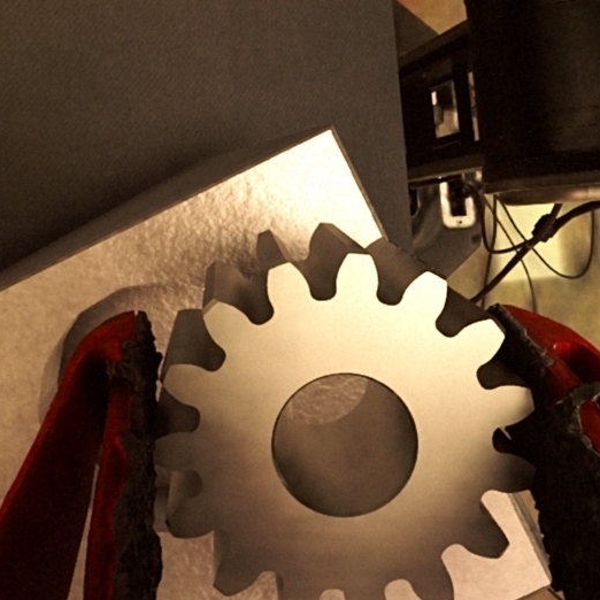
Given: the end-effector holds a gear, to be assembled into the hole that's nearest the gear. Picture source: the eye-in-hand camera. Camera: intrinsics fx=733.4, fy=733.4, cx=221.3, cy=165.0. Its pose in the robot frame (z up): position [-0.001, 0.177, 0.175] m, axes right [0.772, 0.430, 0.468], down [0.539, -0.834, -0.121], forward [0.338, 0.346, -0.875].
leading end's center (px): (314, 370)
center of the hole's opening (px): (165, 408)
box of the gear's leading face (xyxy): [165, 222, 462, 515]
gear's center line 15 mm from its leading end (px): (330, 409)
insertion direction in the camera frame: [0.01, -0.04, 1.00]
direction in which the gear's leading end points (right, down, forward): [0.00, -0.04, 1.00]
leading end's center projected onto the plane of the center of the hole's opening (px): (297, 324)
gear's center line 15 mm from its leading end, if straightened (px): (329, 409)
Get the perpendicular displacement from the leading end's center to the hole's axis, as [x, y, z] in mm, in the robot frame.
[-9.6, -22.2, -13.4]
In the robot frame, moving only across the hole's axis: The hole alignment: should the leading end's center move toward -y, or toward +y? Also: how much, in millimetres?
-y, 22.2 mm
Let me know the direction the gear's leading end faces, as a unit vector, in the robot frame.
[0.32, 0.38, -0.87]
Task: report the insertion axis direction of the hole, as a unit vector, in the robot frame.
[0.32, 0.38, -0.87]
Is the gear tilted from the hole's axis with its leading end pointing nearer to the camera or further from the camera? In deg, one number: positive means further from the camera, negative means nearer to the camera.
0
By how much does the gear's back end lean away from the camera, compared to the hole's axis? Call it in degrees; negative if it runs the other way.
0
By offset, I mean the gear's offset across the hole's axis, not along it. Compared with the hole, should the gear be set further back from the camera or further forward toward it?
Further back
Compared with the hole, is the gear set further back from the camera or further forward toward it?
Further forward
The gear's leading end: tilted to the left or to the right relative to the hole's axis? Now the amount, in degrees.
0 degrees
